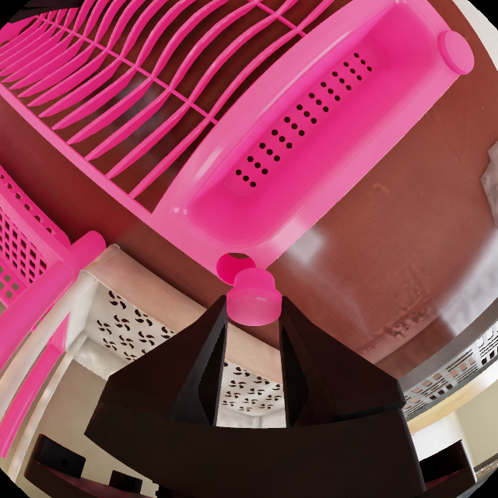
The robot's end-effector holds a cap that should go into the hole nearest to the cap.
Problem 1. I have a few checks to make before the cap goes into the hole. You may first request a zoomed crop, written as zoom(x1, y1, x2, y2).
zoom(200, 240, 320, 360)
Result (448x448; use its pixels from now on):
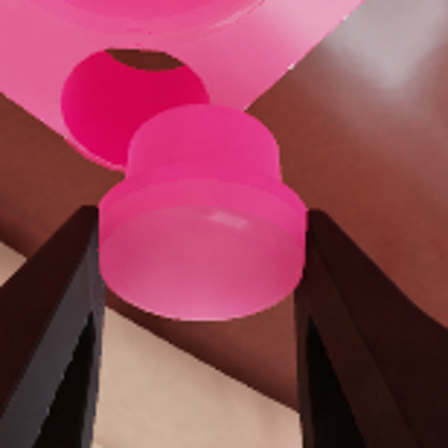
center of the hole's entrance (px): (135, 109)
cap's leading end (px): (203, 157)
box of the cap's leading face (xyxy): [129, 104, 278, 204]
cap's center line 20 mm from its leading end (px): (201, 268)
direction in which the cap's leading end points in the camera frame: [0.03, -0.64, 0.77]
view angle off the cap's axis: 48 deg
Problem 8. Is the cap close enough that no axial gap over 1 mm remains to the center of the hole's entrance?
no
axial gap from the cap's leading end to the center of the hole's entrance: 11.6 mm
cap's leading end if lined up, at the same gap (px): (128, 152)
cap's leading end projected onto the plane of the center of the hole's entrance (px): (205, 113)
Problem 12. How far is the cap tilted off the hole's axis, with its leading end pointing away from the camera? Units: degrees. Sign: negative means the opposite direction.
-11
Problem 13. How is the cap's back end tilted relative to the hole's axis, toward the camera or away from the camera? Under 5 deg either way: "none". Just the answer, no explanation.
away
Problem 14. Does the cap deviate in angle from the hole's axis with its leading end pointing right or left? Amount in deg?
left, 2 deg
